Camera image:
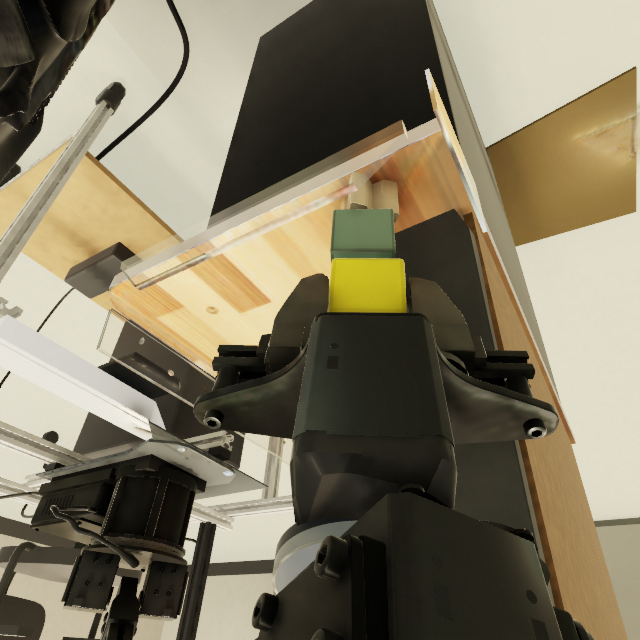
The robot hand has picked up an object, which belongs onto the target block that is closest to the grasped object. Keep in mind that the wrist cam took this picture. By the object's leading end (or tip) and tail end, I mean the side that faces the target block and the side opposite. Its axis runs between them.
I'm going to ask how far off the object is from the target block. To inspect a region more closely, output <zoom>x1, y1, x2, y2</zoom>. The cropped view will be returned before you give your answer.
<zoom>280, 240, 430, 390</zoom>
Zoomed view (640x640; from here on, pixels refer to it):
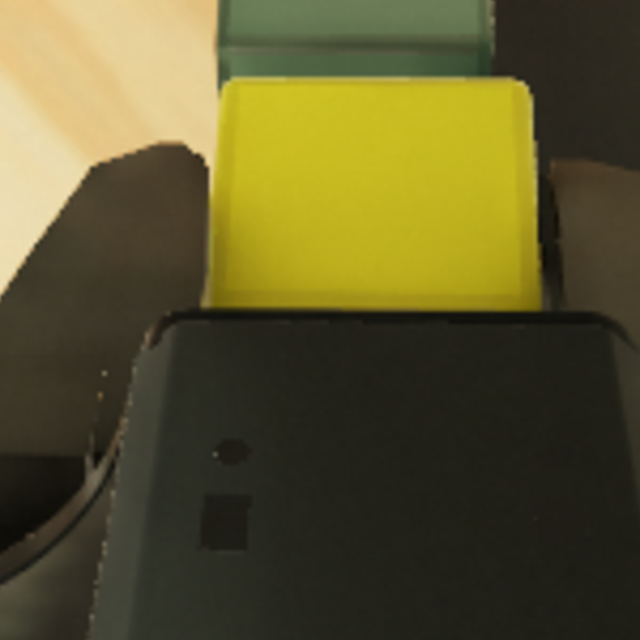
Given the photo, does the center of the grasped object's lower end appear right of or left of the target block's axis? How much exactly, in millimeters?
2 mm right
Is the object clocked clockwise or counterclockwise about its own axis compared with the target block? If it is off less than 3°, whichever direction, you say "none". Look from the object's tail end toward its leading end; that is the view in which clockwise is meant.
none
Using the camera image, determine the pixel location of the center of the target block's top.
[352, 145]
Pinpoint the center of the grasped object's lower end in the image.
[367, 279]
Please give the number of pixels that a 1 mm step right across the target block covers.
9.2
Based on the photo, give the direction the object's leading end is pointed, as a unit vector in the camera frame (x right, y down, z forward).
[0.07, -0.79, 0.62]
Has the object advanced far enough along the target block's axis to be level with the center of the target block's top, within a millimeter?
No
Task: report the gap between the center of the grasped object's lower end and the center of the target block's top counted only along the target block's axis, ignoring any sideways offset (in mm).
19
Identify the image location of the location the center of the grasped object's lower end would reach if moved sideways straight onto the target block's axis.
[351, 274]
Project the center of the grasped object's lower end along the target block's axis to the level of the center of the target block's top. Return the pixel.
[367, 150]
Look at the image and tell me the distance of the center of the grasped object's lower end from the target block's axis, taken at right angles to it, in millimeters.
2
